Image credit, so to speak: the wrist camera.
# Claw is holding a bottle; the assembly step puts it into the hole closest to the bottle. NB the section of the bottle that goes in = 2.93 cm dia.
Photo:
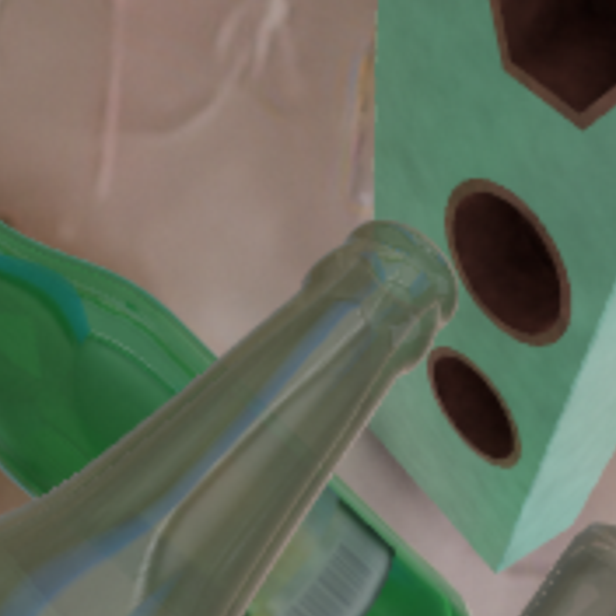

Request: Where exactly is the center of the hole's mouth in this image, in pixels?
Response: (504, 265)

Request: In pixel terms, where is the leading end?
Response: (407, 268)

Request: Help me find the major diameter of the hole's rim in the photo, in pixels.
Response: 158 px

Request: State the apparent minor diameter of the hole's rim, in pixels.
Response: 85 px

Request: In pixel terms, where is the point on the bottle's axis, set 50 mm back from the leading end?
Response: (252, 440)

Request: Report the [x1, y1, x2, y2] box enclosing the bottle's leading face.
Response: [355, 215, 462, 317]

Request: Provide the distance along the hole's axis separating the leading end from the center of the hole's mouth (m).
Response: 0.0177 m

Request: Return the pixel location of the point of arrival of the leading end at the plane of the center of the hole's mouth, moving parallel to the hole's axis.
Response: (477, 224)

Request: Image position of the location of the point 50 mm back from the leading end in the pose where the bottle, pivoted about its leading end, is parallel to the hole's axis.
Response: (203, 397)

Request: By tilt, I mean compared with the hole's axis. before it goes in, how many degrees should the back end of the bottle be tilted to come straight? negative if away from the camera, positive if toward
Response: -10°

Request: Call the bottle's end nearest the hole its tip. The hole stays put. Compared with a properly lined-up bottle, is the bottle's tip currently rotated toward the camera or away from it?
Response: The tip is rotated 10° away from the camera.

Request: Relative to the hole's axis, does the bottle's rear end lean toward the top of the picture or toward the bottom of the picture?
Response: Down

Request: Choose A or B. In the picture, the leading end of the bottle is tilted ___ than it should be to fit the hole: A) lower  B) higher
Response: B

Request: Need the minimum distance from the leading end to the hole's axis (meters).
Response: 0.0102 m
